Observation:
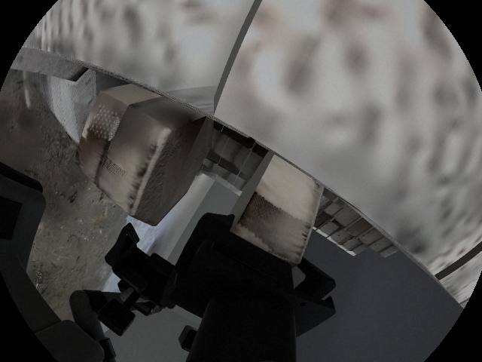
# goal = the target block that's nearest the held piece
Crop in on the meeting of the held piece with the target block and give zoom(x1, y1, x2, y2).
zoom(120, 50, 380, 310)
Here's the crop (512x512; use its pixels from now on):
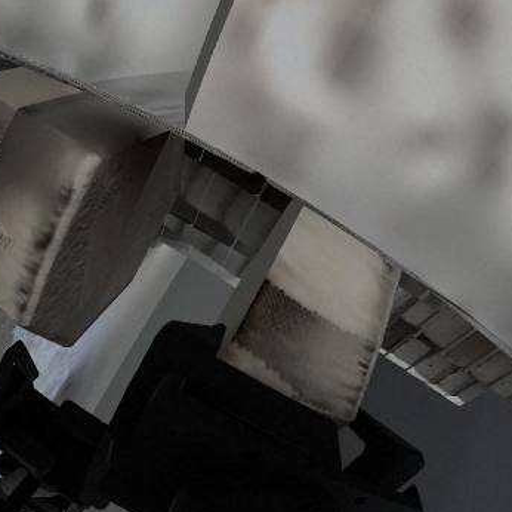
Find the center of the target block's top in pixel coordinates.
(121, 241)
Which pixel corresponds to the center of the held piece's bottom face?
(231, 305)
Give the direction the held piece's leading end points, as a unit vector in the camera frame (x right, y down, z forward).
[-0.86, -0.52, 0.00]
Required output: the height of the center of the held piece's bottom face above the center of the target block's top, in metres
0.1021 m
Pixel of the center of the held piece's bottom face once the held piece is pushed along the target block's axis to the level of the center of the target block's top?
(117, 236)
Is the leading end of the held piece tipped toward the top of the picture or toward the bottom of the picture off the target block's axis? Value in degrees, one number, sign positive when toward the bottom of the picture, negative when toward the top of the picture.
-1
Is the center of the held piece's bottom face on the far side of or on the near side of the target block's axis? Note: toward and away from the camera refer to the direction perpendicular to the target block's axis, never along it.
Near side
